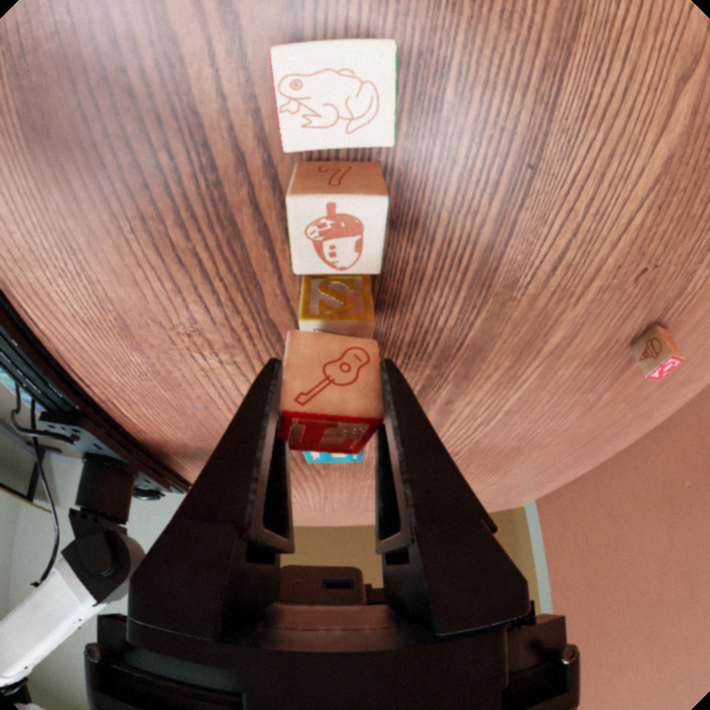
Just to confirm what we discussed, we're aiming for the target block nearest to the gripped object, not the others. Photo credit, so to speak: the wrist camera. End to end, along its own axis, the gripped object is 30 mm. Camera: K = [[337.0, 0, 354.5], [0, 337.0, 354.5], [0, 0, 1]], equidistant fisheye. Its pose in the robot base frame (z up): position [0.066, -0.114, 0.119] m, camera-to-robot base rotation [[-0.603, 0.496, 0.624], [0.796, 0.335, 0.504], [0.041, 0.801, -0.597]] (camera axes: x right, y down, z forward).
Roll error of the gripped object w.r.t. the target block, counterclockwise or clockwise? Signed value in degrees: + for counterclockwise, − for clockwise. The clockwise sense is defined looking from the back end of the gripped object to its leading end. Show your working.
Across its leading end, its midline runs from [284, 354] to [366, 364]
Matched to the target block, that would run from [284, 359] to [367, 359]
So it's rolled about 12° clockwise
Answer: -12
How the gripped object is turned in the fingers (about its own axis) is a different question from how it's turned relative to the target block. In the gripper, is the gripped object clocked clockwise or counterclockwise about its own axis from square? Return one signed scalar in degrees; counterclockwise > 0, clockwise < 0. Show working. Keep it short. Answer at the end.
Across its leading end, its midline runs from [284, 354] to [366, 364]
Square in the fingers, that would run from [284, 359] to [367, 359]
So it's rolled about 12° clockwise
Answer: -12
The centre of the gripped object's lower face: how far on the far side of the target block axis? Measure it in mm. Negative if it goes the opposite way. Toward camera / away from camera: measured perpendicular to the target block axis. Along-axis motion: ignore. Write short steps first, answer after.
Leading end at [325, 359], target block at [336, 344]
Gap along the axis ≈ 17.0 mm
Pushed straight on, it lands at [326, 324]
Its miss has a component of 20.7 px toward the camera
Scale that way ≈ 1.6 px/mm
Offset = 20.7 / 1.6 = 12.9 mm
Answer: -12.9
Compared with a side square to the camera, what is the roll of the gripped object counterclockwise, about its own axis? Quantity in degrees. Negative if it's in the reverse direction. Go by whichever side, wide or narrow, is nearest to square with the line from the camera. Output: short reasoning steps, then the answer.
Across its leading end, its midline runs from [284, 354] to [366, 364]
Square to the camera, that would run from [284, 358] to [367, 359]
So it's rolled about 10° clockwise
Answer: -10
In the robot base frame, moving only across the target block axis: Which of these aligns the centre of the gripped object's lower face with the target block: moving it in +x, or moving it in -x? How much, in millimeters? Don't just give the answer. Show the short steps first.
Move right ≈ 4.2 mm, along [-0.56, 0.83, 0.00]
Move away from the camera ≈ 12.9 mm, along [0.83, 0.56, 0.00]
x: 4.2 × -0.56 + 12.9 × 0.83 = 8.4 mm
Answer: 8.4 mm +x
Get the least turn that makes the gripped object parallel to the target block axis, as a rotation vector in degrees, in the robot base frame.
[0, 0, 0]
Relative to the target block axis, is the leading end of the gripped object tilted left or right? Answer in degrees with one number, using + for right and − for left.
0
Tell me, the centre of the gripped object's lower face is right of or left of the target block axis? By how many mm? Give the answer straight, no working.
4.2 mm left
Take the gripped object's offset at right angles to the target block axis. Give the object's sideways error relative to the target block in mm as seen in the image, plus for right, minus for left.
-4.2 mm
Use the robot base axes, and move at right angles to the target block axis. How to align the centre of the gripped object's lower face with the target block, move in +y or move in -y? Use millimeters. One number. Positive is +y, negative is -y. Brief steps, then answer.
Move right ≈ 4.2 mm, along [-0.56, 0.83, 0.00]
Move away from the camera ≈ 12.9 mm, along [0.83, 0.56, 0.00]
y: 4.2 × 0.83 + 12.9 × 0.56 = 10.7 mm
Answer: 10.7
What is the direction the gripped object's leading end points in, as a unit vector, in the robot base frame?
[0.01, 0.00, -1.00]
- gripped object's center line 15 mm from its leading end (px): [325, 395]
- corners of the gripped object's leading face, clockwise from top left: [288, 326], [378, 338], [355, 385], [281, 377]
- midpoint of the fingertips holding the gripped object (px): [328, 375]
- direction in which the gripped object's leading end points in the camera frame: [-0.04, -0.80, 0.60]
